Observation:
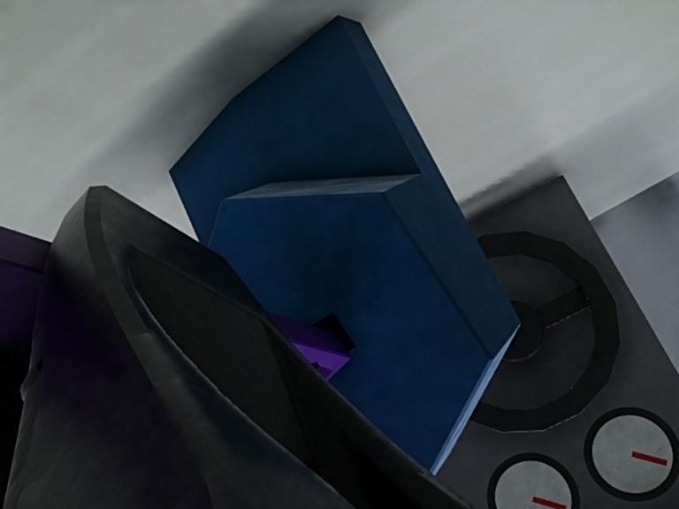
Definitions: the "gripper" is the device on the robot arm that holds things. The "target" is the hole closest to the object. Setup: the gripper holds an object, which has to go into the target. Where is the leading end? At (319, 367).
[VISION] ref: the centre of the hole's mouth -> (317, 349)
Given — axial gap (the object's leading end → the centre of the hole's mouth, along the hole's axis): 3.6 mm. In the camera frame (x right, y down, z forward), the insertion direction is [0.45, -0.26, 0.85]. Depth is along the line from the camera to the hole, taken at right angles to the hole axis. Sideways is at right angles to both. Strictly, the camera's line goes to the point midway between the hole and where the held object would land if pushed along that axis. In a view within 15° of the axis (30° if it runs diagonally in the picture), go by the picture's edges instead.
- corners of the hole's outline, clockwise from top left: (278, 346), (333, 311), (359, 351), (303, 384)
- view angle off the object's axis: 32.5°
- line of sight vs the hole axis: 36.7°
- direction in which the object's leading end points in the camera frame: [0.50, 0.25, 0.83]
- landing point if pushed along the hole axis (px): (328, 359)
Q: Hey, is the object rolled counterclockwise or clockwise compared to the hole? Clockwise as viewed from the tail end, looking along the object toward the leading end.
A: counterclockwise
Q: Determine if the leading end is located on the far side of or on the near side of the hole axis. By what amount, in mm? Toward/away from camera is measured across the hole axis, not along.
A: 0 mm
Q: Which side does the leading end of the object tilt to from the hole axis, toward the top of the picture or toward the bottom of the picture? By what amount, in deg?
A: down, 25.3°
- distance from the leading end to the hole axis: 3 mm
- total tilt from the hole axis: 29.4°
